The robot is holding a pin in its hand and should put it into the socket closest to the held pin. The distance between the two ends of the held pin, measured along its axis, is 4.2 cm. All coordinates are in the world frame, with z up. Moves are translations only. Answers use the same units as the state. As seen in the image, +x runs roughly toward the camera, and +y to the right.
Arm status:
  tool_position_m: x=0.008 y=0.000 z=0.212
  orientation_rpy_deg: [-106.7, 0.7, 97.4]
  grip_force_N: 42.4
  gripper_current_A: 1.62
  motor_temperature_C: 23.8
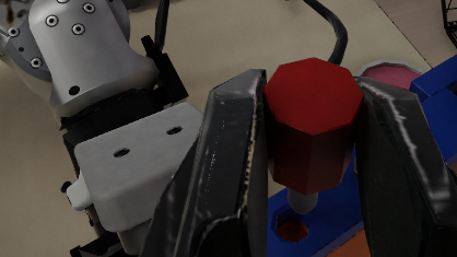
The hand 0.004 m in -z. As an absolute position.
x=0.008 y=0.000 z=0.208
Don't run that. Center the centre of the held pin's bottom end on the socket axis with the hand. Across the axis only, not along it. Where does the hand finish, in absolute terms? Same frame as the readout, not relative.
x=0.010 y=-0.002 z=0.212
